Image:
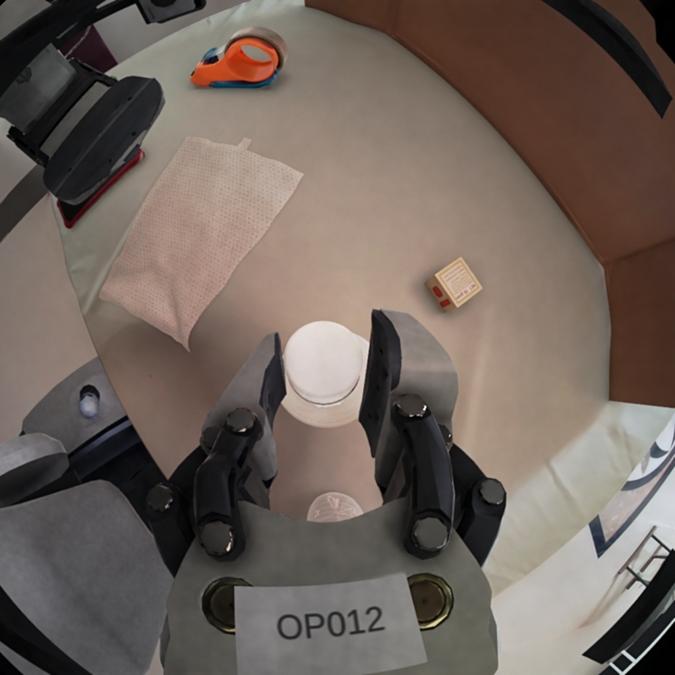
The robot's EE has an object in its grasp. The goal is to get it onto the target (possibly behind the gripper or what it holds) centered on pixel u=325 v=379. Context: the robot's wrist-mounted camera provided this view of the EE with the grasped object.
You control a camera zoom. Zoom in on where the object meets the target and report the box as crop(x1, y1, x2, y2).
crop(280, 290, 410, 420)
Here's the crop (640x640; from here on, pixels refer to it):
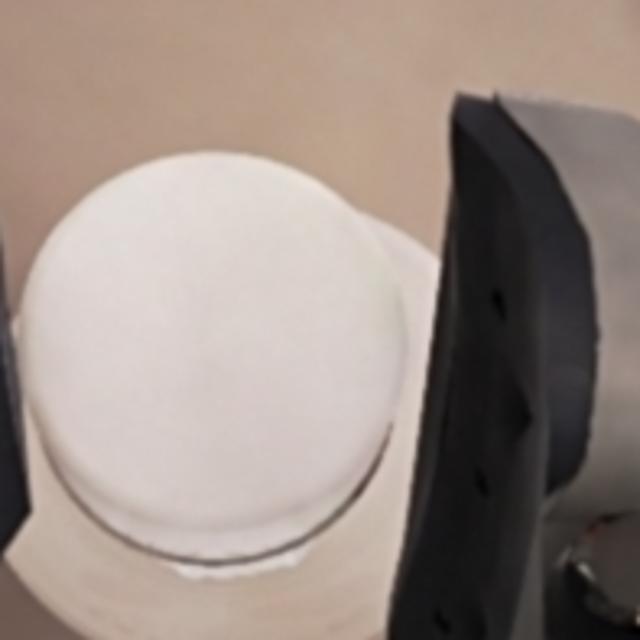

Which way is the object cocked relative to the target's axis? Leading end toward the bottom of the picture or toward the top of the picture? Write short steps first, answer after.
Leading end at [214, 388]
20 mm back along its center line: [209, 333]
If it were straight, that would be at [215, 394]
The difference has a component of 60.5 px toward the top of the picture
At about 13.02 px/mm, that's 60.5 / 13.02 = 4.6 mm
Its tail end leans asin(4.6 / 20) = 13° that way, so its leading end points toward the bottom of the picture
Answer: down

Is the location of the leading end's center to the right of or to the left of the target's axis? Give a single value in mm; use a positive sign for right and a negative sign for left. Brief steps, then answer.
Leading end at [214, 388], target at [225, 442]
Gap along the axis ≈ 6.5 mm
Pushed straight on, it lands at [214, 386]
Its miss has a component of 10.4 px left
Scale that way ≈ 10.75 px/mm
Offset = 10.4 / 10.75 = 1.0 mm
Answer: -1.0

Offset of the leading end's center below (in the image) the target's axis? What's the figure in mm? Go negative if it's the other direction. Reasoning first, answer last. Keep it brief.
Leading end at [214, 388], target at [225, 442]
Gap along the axis ≈ 6.5 mm
Pushed straight on, it lands at [214, 386]
Its miss has a component of 56.0 px toward the top of the picture
Scale that way ≈ 10.72 px/mm
Offset = 56.0 / 10.72 = 5.2 mm
Answer: -5.2

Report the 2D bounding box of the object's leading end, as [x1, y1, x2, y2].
[35, 217, 395, 567]

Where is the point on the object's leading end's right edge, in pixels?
[395, 387]

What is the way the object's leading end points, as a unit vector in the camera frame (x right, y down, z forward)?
[-0.02, 0.30, 0.95]

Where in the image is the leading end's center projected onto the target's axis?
[225, 446]
